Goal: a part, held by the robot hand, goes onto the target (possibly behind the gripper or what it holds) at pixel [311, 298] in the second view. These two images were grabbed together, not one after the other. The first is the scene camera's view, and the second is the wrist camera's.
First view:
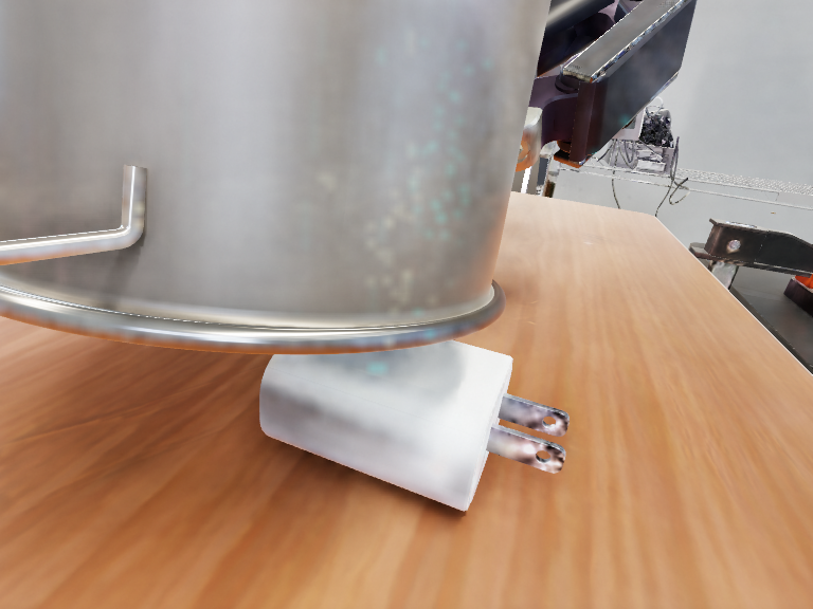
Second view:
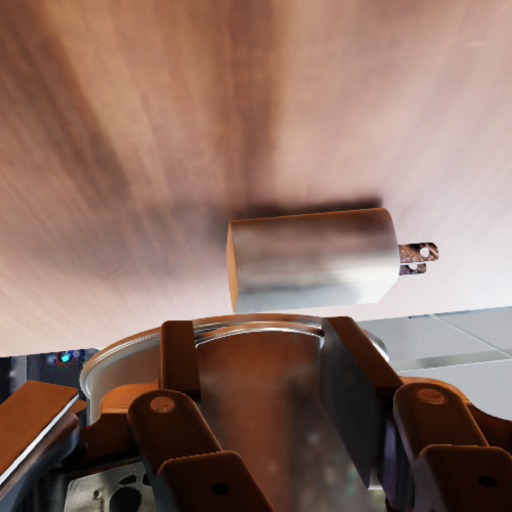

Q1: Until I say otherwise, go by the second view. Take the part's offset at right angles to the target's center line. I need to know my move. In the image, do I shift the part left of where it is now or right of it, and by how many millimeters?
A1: Right of it, 27 mm

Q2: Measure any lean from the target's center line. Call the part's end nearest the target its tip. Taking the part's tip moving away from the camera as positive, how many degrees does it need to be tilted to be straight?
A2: -9°

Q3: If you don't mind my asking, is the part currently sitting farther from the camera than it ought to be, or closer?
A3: farther

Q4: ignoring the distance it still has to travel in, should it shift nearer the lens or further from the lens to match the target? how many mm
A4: nearer the lens, 10 mm
